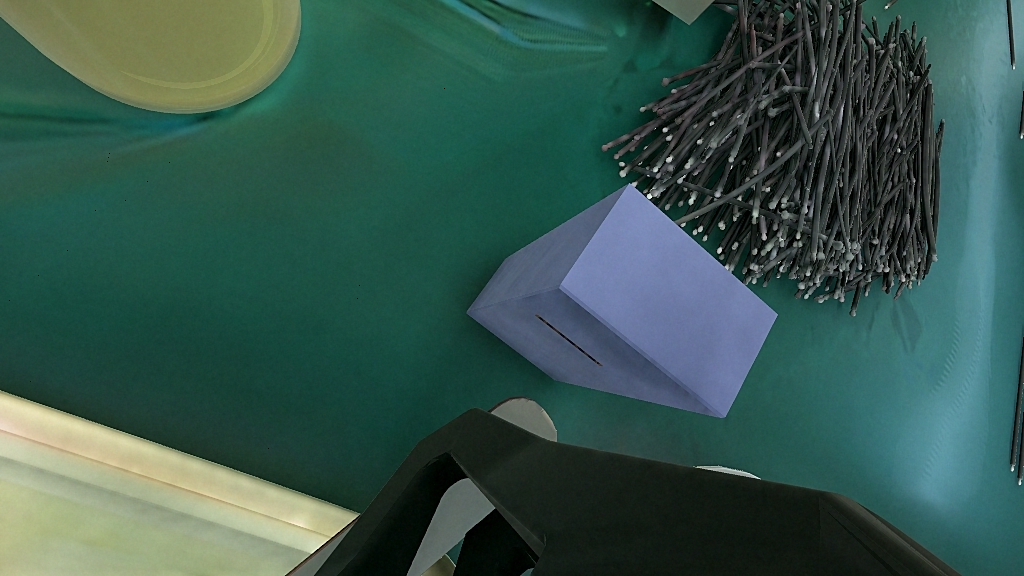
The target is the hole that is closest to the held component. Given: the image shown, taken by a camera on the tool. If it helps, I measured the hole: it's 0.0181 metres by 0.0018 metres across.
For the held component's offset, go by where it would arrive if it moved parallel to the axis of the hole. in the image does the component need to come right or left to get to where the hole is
left
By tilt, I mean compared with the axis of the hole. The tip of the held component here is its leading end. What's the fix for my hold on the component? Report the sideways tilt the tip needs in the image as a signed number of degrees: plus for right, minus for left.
-17°
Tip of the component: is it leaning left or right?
Right.
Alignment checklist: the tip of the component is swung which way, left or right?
right
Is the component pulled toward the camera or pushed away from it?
pulled
